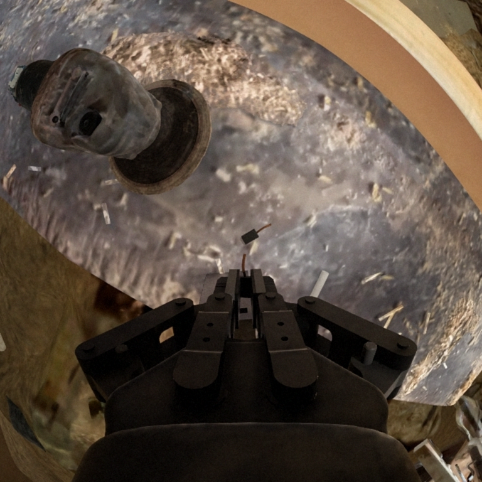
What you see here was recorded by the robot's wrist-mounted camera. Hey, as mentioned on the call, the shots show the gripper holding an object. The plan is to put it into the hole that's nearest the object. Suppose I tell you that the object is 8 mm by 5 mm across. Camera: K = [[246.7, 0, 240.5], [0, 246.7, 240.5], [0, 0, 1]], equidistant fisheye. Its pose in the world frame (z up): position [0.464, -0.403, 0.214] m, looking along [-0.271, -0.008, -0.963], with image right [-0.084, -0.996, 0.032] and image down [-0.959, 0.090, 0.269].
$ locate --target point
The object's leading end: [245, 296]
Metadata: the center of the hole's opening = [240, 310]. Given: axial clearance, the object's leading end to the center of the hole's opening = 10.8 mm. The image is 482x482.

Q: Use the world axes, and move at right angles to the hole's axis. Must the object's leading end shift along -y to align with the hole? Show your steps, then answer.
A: Move right ≈ -4.3 mm, along [0.00, -1.00, -0.01]
Move farther from the camera ≈ 0.2 mm, along [0.00, 0.01, -1.00]
y: -4.3 × -1.0 + 0.2 × 0.01 = 4.3 mm
Answer: no

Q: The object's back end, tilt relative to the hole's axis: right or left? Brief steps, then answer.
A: Leading end at [245, 296]
20 mm back along its center line: [245, 267]
If it were straight, that would be at [242, 269]
The difference has a component of 2.3 px right
At about 1.56 px/mm, that's 2.3 / 1.56 = 1.5 mm
Its back end leans asin(1.5 / 20) = 4° that way, so its leading end points left
Answer: right

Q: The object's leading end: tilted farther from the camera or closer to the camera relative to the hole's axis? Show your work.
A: Leading end at [245, 296]
20 mm back along its center line: [245, 267]
If it were straight, that would be at [242, 269]
The difference has a component of 2.1 px farther from the camera
At about 0.59 px/mm, that's 2.1 / 0.59 = 3.6 mm
Its back end leans asin(3.6 / 20) = 10° that way, so its leading end points closer to the camera
Answer: closer

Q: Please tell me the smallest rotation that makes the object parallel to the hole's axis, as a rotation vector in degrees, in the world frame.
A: [0, -10, 4]

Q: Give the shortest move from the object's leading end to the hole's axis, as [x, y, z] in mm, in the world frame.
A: [0.0, 4.3, -0.1]

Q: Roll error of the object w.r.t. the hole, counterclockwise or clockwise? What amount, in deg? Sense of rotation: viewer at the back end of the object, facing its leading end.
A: Unclear from this view: probably between 46° clockwise and 7° clockwise. I'd look again from closer, or from another side.

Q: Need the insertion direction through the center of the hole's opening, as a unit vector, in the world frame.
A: [-1.00, 0.00, 0.00]
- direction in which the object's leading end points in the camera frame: [0.02, 1.00, 0.09]
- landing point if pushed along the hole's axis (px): [246, 310]
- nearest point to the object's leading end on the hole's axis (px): [239, 297]
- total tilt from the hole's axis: 11°
